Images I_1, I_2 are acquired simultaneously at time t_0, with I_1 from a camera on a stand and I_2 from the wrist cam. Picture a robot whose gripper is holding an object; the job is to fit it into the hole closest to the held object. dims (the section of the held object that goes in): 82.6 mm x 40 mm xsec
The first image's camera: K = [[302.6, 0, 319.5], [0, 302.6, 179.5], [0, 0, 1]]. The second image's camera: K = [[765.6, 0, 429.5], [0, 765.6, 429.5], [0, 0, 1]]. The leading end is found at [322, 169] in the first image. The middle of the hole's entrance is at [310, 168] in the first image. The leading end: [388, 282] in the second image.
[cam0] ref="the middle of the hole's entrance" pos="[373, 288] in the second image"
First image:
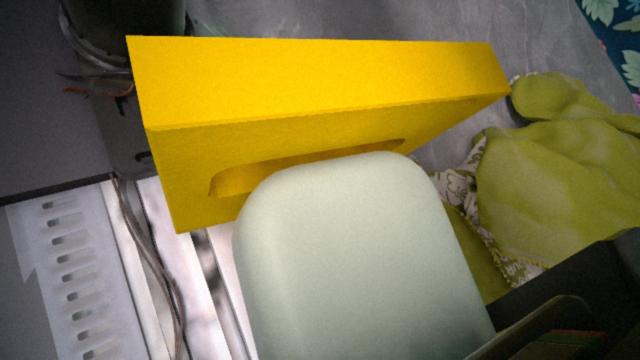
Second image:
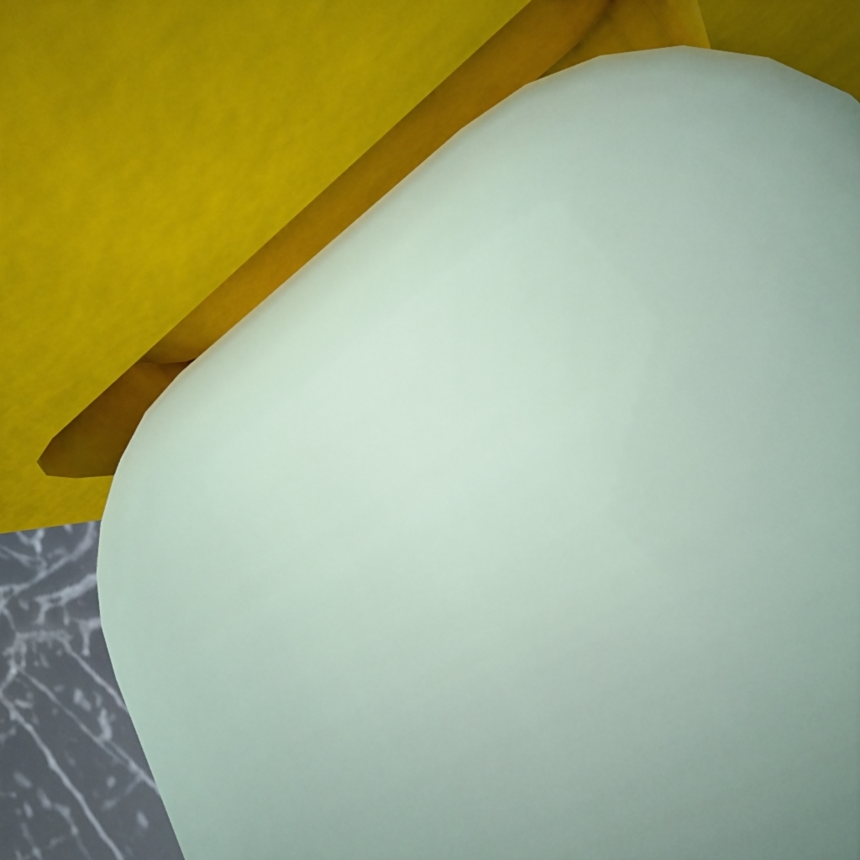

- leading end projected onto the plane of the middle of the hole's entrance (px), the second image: [379, 266]
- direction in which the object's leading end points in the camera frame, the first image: [-0.30, -0.93, 0.21]
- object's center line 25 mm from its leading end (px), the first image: [340, 225]
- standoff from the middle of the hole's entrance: 2.3 mm
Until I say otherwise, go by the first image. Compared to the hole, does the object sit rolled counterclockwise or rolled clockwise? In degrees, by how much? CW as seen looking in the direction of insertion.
0°
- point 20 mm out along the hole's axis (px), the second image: [457, 437]
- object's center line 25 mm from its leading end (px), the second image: [499, 483]
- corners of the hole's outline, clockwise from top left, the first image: [213, 169], [414, 135], [365, 167], [206, 200]
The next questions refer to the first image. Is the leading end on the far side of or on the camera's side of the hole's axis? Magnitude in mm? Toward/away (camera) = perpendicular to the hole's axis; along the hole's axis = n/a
1.6 mm to the camera's side
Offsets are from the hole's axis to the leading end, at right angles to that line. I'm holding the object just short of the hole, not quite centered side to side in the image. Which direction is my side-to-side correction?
Leftward.
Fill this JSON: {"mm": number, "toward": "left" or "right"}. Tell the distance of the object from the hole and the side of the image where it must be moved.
{"mm": 4.4, "toward": "left"}
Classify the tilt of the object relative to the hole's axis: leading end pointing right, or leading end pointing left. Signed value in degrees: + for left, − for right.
1
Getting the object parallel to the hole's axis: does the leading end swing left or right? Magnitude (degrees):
1° right
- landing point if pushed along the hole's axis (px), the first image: [320, 164]
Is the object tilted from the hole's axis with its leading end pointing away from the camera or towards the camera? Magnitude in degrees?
1° away
